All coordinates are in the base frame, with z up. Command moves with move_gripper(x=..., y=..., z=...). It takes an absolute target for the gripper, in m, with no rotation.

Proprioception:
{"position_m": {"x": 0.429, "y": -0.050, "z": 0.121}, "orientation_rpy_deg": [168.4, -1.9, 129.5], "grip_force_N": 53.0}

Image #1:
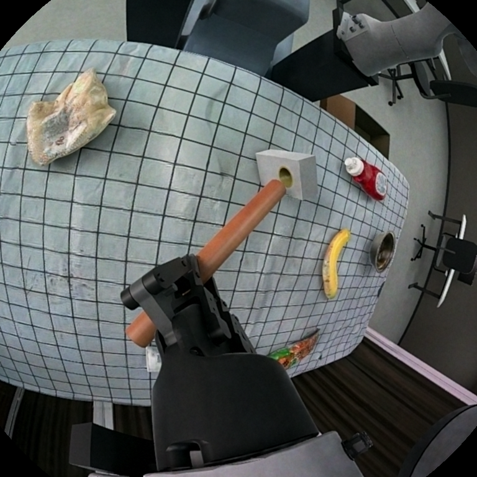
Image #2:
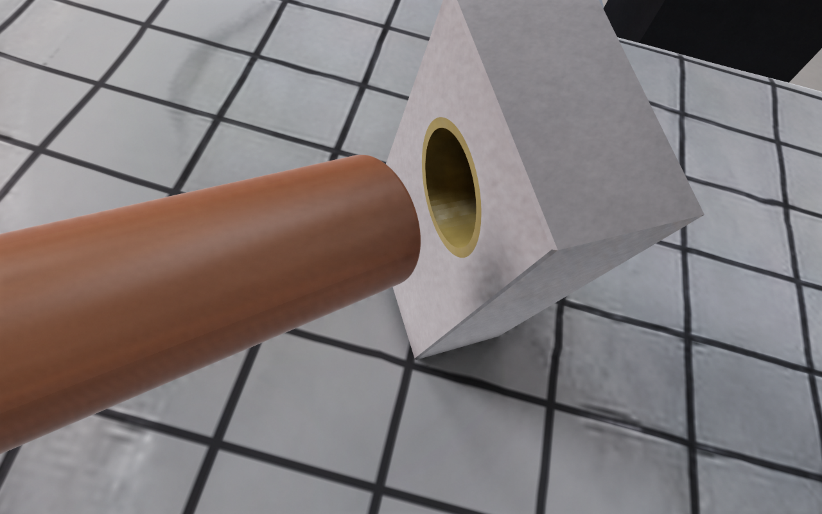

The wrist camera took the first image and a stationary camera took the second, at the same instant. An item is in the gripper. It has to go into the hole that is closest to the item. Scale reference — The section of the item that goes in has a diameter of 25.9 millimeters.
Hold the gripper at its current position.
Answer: move_gripper(x=0.429, y=-0.050, z=0.121)
